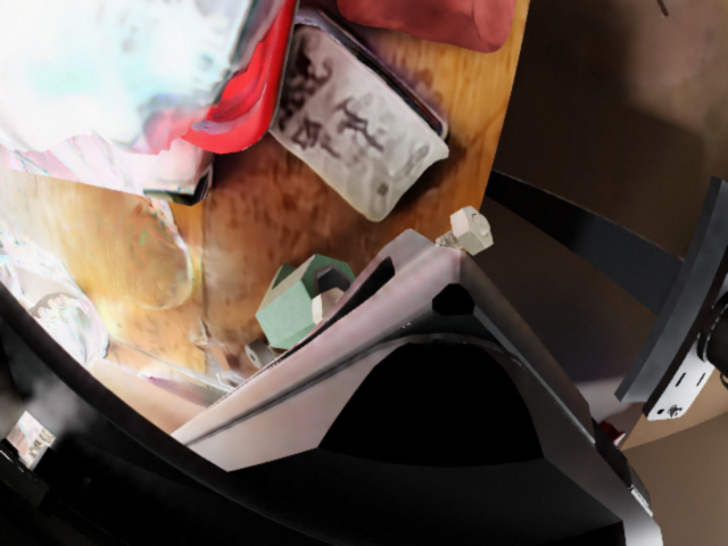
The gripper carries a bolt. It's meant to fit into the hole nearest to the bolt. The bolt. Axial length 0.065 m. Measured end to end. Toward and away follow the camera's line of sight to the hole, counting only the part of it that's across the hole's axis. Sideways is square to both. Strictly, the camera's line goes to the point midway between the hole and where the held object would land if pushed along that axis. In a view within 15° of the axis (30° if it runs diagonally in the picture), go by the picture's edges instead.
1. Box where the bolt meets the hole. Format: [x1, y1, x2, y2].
[220, 230, 420, 430]
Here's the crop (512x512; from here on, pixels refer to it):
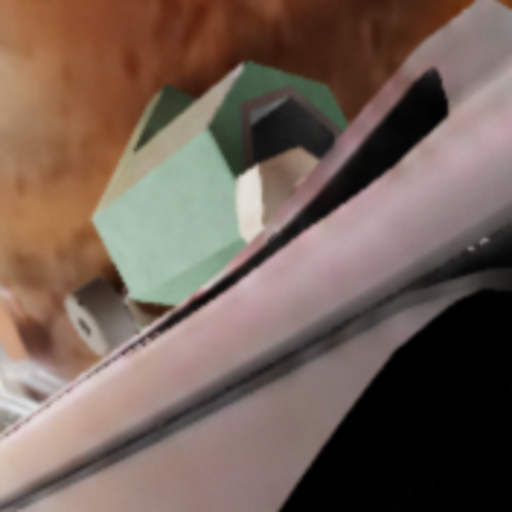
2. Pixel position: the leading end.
(280, 217)
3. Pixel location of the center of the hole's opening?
(295, 150)
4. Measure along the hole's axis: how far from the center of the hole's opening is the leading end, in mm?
2.0 mm
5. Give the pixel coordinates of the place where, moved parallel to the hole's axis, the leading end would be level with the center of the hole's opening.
(272, 222)
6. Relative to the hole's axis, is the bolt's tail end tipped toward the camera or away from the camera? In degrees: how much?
toward, 0.4 degrees
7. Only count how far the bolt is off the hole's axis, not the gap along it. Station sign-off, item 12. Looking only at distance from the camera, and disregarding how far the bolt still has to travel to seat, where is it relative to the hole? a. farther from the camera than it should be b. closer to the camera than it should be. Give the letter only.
b
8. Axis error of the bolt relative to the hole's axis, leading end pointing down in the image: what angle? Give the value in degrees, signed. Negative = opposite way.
0.0
